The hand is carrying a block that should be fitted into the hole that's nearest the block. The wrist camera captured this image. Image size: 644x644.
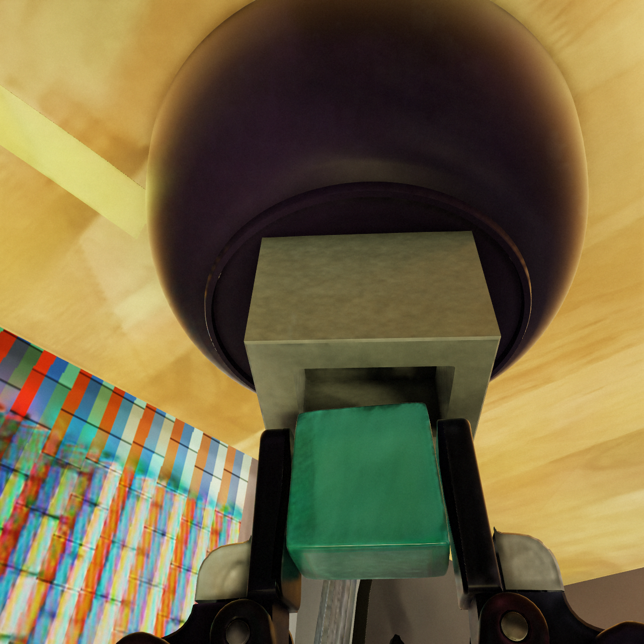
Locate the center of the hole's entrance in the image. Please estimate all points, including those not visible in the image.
(372, 405)
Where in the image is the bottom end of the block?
(366, 429)
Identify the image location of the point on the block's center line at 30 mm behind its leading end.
(370, 548)
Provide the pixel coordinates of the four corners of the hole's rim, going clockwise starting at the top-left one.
(291, 368), (456, 365), (443, 437), (302, 438)
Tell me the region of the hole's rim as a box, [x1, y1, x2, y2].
[291, 365, 456, 438]
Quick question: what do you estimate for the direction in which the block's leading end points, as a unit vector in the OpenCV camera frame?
[0.02, -0.76, 0.65]
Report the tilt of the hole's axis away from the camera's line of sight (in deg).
54°
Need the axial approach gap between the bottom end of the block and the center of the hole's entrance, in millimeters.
4.0 mm
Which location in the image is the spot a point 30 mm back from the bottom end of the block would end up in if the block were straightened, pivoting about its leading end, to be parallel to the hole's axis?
(370, 545)
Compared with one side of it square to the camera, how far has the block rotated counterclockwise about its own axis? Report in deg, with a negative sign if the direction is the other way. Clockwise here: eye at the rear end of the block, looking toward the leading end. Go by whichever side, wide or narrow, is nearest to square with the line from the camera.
5
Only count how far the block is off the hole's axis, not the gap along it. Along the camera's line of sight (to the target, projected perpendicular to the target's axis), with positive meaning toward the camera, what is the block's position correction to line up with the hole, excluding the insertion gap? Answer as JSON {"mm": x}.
{"mm": 5.0}
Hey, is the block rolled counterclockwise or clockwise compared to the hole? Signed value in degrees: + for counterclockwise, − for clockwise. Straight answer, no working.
6
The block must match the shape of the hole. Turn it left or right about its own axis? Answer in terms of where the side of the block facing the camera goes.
right
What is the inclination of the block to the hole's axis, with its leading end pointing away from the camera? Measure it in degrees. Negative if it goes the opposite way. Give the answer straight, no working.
-3
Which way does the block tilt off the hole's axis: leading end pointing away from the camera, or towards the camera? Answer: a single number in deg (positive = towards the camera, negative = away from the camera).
3
